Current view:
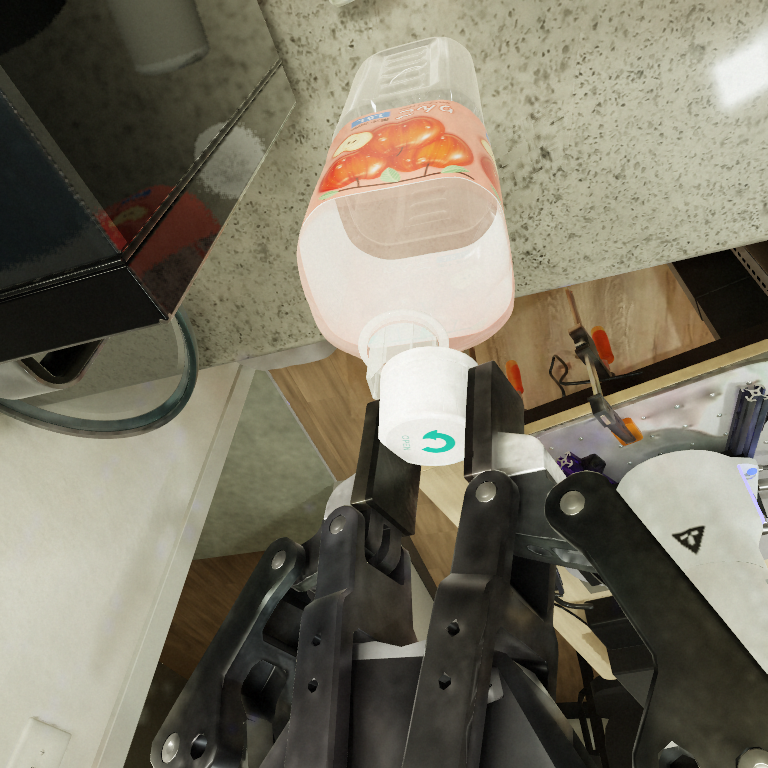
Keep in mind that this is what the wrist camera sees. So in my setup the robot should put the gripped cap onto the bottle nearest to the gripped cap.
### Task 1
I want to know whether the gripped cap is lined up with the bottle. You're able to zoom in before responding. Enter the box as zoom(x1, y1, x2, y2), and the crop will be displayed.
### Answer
zoom(290, 230, 540, 480)
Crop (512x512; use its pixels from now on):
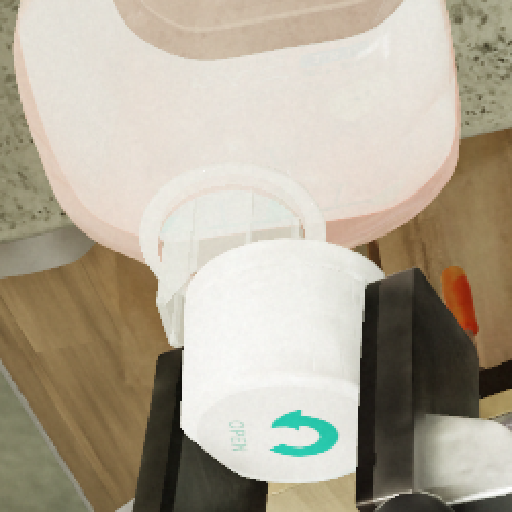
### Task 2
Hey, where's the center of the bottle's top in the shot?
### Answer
[234, 316]
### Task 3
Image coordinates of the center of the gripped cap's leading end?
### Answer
[288, 303]
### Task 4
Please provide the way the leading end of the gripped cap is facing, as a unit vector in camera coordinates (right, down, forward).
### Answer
[0.06, -0.80, 0.59]
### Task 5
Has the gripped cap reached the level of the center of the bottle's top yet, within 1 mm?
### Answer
No
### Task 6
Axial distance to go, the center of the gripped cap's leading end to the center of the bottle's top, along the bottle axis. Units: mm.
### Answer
8.1 mm
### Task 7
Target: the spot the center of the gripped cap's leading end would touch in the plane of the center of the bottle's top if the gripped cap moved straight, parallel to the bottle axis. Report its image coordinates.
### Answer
[288, 267]
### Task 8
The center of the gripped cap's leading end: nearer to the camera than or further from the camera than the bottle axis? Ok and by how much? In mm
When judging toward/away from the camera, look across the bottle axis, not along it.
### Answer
10.7 mm nearer
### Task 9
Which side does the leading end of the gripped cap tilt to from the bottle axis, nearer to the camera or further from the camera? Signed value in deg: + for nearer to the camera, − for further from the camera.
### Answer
10.0
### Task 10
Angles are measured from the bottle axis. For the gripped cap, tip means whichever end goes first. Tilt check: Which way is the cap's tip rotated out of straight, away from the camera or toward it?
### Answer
The tip is rotated 10.0° toward the camera.
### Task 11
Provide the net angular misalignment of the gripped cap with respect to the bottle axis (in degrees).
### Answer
10.0
